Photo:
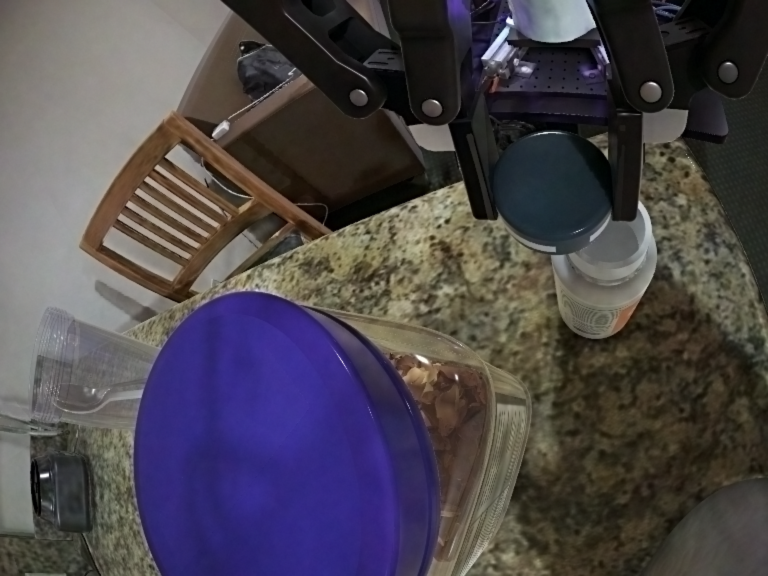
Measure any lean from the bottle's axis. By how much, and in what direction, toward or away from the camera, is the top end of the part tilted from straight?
3.6° toward the camera
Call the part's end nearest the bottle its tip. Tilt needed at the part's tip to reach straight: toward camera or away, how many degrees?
Toward, 3.6°
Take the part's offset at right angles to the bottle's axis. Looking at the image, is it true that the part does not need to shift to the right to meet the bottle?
No
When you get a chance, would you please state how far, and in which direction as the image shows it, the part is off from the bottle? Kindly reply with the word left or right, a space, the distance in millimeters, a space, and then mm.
left 19 mm
